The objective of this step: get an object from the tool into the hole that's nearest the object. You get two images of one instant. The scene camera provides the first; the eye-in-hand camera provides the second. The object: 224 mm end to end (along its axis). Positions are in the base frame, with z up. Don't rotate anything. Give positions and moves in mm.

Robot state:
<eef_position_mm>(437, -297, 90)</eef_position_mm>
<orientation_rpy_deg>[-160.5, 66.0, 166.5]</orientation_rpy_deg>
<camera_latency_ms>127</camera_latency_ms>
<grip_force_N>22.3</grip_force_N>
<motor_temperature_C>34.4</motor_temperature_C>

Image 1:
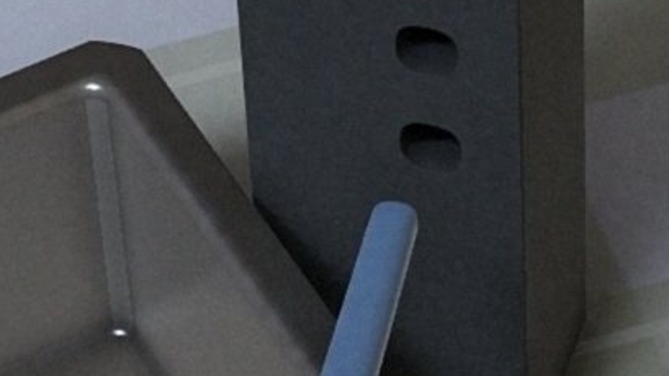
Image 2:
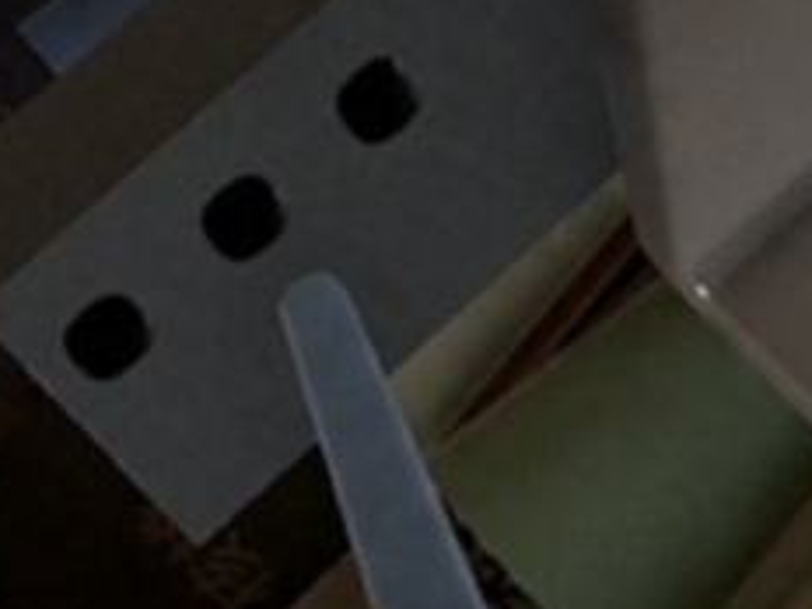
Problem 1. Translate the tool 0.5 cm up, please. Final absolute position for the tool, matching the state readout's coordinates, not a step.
(437, -297, 95)
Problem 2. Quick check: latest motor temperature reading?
34.4 C
